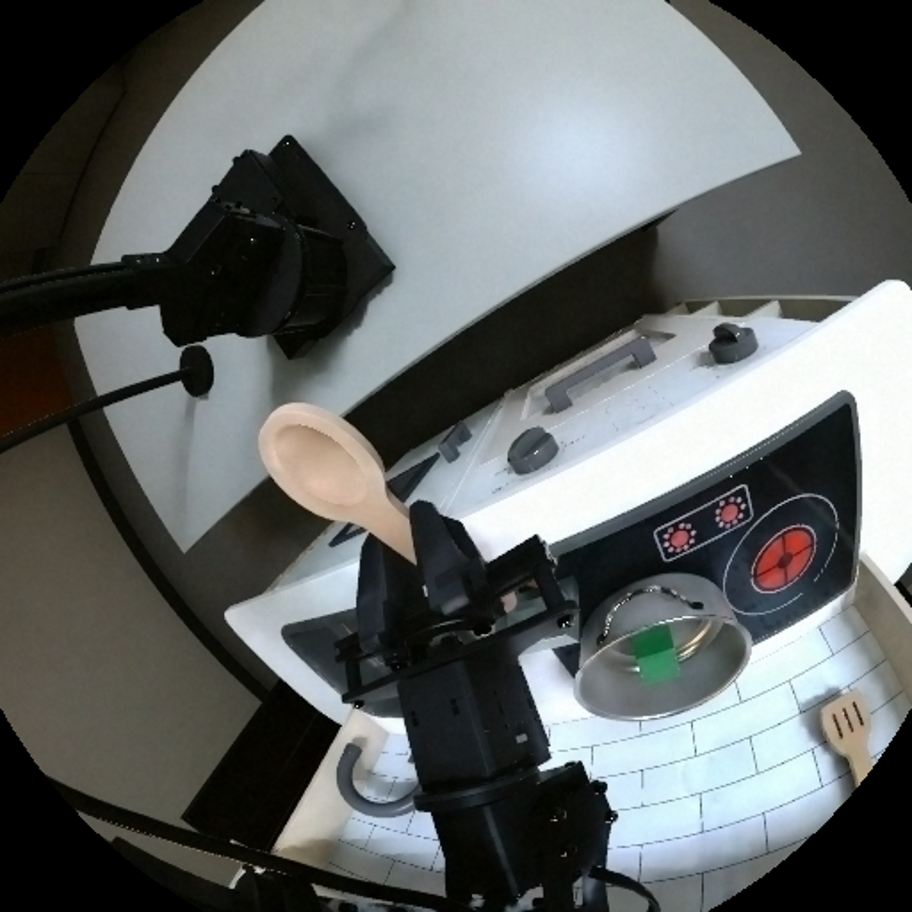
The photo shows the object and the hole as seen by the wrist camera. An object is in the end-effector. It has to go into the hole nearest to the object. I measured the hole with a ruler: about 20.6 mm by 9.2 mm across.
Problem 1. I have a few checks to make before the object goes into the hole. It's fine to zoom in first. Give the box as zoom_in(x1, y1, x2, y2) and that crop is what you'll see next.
zoom_in(420, 500, 600, 680)
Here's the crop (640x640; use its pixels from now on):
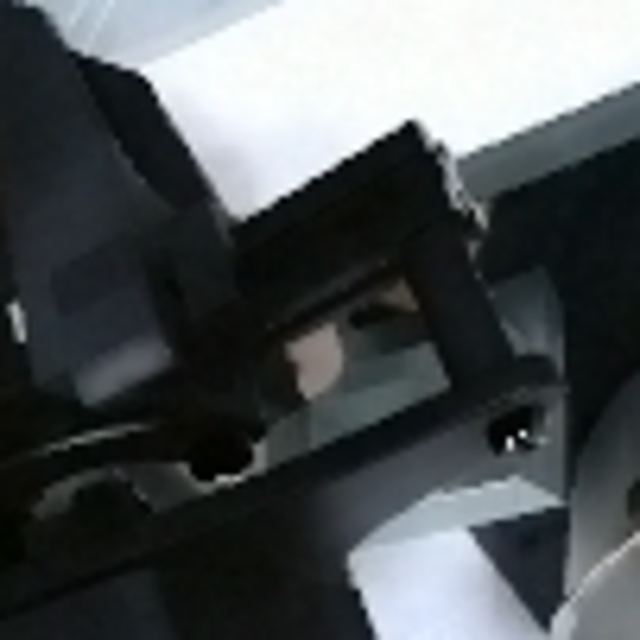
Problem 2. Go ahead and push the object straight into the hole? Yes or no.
No. Tilt the object's tail end 3° down in the image and 3° toward the camera, pivoting on its leading end. Roll it 17° clockwise, as seen from its tail end. Shift the object 0.7 mm down in the image and 4.6 mm toward the camera. Then guide it straight in.
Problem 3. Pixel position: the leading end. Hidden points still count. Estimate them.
(307, 377)
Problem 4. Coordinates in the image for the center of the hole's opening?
(364, 415)
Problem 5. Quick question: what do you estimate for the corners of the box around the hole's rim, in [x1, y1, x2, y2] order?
[308, 374, 424, 455]
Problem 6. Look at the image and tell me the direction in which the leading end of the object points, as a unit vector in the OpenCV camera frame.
[0.60, 0.63, 0.49]
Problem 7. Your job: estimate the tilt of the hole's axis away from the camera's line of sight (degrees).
33°
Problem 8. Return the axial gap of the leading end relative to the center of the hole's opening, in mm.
13.0 mm
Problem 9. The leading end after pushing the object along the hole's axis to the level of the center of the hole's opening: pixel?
(346, 400)
